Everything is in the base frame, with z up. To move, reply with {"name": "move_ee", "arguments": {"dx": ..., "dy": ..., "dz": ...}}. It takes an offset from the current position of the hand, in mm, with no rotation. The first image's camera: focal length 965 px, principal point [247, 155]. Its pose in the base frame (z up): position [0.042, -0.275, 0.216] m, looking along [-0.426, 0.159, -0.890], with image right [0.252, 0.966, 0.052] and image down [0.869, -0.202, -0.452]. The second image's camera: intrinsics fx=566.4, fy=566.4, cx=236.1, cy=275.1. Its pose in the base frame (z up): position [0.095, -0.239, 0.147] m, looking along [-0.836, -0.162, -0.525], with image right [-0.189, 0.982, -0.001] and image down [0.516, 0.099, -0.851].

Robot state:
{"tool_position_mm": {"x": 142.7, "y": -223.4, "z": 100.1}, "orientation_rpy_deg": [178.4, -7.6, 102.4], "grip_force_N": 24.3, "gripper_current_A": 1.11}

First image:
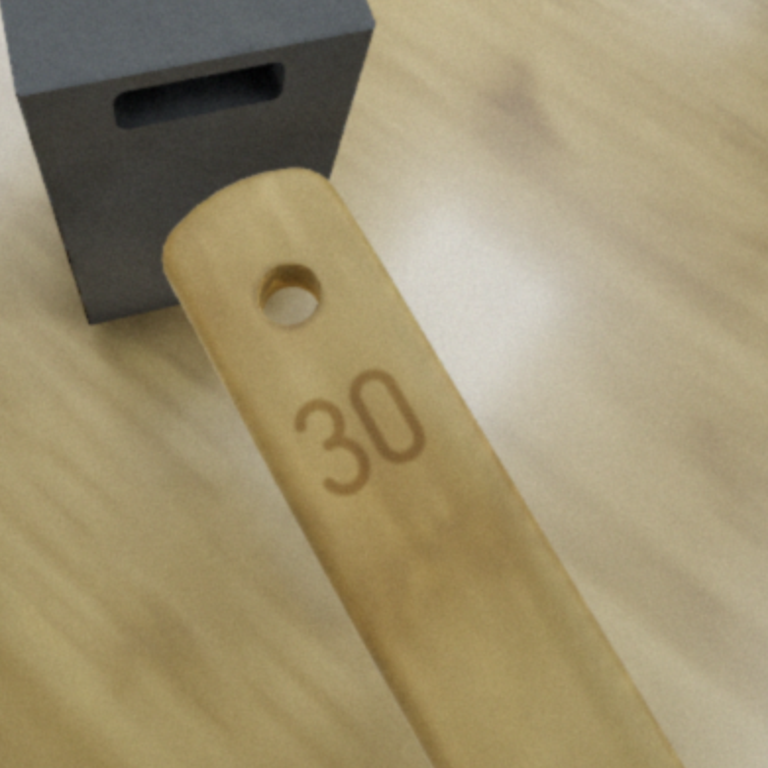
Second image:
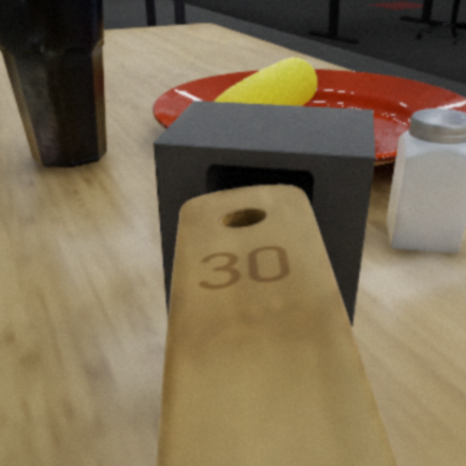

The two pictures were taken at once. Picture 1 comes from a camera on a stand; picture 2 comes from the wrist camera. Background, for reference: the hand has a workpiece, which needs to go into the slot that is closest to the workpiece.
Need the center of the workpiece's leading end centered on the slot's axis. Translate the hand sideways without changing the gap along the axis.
{"name": "move_ee", "arguments": {"dx": 0.0, "dy": 0.4, "dz": -4.0}}
